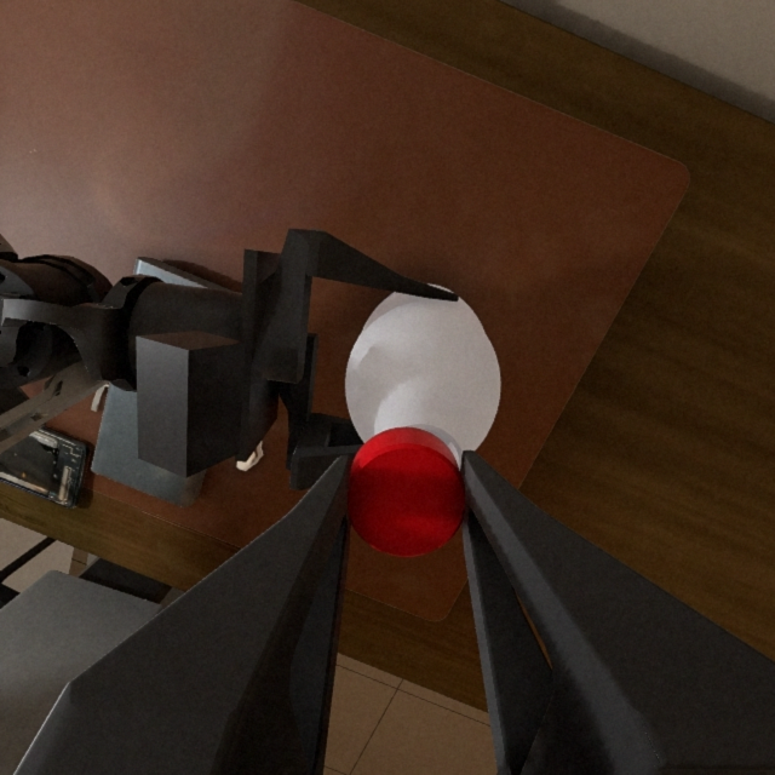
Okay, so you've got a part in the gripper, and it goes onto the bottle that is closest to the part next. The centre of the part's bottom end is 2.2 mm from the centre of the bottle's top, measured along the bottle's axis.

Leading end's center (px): (404, 479)
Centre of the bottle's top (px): (420, 464)
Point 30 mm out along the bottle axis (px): (419, 523)
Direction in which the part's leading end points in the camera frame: [0.01, -0.18, 0.98]
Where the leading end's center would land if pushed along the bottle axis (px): (405, 475)
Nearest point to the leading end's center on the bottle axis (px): (420, 467)

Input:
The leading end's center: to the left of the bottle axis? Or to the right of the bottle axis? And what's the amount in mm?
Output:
Left, 4 mm

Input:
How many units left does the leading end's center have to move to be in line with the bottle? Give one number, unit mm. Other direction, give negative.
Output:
-4

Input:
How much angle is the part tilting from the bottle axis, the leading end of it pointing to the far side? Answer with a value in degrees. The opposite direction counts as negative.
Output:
4.9

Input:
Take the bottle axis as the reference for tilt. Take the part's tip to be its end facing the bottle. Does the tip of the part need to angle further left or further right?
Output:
Further right

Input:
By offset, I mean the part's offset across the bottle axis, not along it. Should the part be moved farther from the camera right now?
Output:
No

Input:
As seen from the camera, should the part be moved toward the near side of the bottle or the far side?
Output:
near
